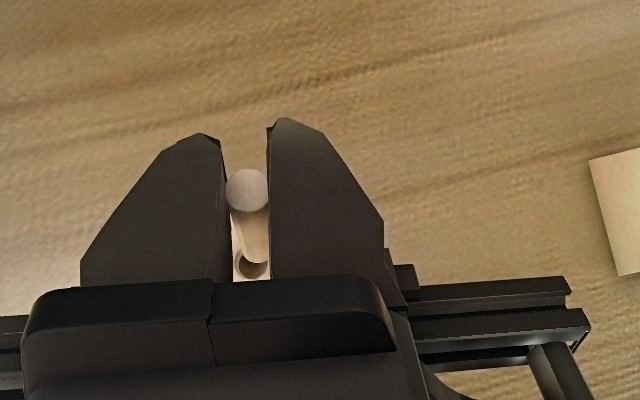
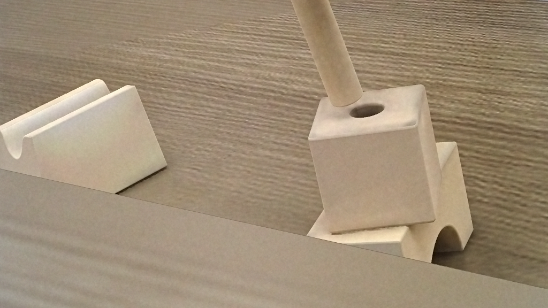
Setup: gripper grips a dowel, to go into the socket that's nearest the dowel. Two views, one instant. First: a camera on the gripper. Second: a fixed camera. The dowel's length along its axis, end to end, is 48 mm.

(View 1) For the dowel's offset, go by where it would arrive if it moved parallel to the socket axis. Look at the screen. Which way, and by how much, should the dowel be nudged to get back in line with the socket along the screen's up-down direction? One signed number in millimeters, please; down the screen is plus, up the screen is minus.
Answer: +4.2 mm
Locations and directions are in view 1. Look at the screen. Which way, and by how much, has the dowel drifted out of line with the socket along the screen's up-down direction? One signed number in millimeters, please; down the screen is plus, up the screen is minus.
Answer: -4.2 mm
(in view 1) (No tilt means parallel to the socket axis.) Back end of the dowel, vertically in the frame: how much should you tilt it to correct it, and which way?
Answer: 10°, down
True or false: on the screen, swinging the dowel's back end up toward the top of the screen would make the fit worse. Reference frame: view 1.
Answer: True
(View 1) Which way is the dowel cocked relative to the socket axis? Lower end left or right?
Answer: Right
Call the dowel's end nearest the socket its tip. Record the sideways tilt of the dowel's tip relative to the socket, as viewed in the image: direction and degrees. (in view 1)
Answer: Right, 2°
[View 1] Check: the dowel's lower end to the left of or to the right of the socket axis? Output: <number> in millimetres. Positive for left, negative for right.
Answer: -2.0
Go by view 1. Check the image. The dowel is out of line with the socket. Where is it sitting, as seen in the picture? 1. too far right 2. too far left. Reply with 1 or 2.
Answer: 1
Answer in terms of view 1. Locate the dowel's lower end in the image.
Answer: [258, 247]
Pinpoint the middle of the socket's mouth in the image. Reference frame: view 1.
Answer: [251, 262]
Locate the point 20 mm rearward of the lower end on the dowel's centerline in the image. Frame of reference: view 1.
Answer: [254, 228]
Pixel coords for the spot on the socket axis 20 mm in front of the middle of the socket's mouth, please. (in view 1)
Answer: [248, 259]
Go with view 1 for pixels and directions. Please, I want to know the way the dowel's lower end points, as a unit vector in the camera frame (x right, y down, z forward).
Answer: [-0.07, 0.33, 0.94]
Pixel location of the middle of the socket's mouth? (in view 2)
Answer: [366, 109]
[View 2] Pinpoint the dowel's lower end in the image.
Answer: [347, 98]
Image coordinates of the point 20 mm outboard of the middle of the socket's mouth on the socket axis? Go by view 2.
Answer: [352, 42]
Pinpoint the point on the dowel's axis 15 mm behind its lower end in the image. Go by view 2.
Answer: [329, 52]
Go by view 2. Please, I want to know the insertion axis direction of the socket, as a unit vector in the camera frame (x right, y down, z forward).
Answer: [0.22, 0.90, 0.38]
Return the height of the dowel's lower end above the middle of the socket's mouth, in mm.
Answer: 4.6
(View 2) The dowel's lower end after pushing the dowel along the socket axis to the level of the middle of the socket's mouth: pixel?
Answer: [350, 113]
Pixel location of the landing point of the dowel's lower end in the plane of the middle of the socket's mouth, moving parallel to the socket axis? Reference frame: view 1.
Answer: [258, 248]
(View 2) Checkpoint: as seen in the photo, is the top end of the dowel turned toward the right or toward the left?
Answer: left
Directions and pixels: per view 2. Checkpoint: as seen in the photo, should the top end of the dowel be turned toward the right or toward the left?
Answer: right
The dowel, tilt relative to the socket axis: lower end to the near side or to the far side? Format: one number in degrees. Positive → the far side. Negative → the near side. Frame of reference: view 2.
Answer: 6
